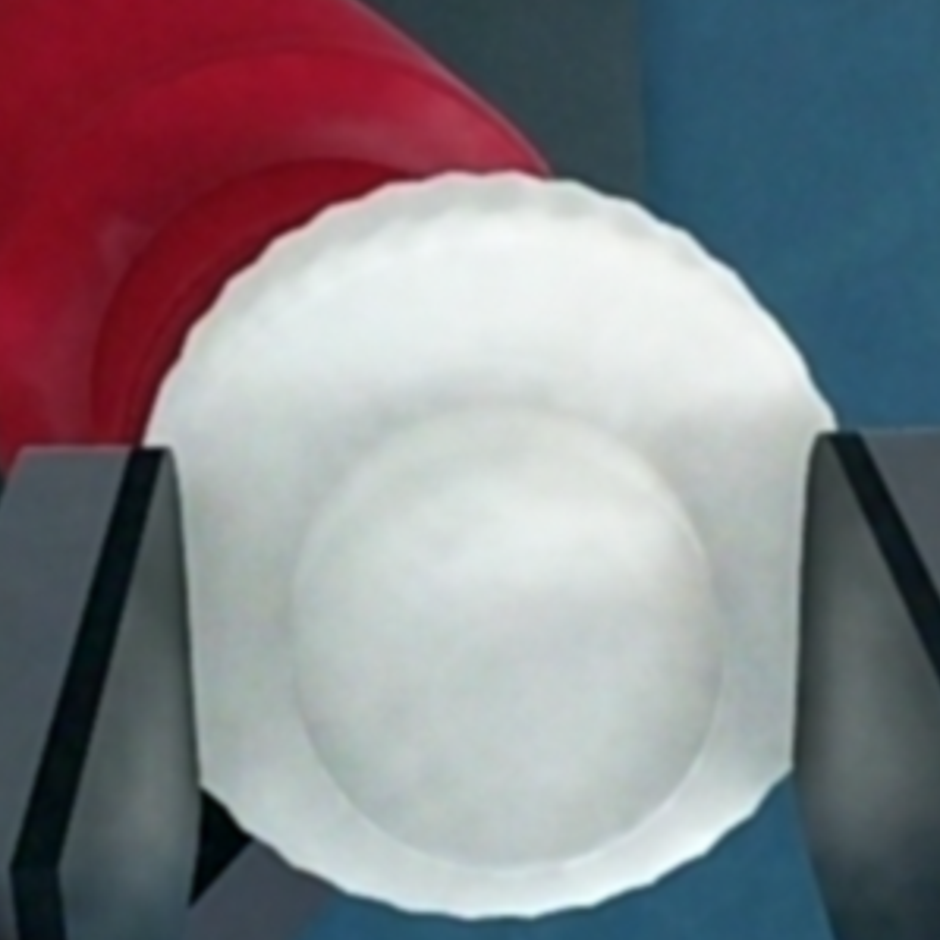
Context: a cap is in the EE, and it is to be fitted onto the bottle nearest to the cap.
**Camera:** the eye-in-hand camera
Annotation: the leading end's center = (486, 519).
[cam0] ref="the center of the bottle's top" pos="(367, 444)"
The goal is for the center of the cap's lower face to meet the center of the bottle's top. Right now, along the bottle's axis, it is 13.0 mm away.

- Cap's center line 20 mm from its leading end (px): (502, 620)
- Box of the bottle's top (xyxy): [120, 202, 596, 666]
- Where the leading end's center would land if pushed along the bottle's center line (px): (421, 442)
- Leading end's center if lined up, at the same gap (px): (428, 521)

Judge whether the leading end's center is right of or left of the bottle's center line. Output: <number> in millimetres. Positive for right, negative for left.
3.4

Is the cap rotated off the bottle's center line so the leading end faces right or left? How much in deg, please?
15° right

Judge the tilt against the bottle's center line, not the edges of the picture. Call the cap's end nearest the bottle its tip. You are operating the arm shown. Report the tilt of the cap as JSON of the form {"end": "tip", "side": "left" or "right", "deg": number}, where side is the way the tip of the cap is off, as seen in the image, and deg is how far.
{"end": "tip", "side": "right", "deg": 15}

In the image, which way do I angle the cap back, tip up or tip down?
Tip up

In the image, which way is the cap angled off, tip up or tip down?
Tip down
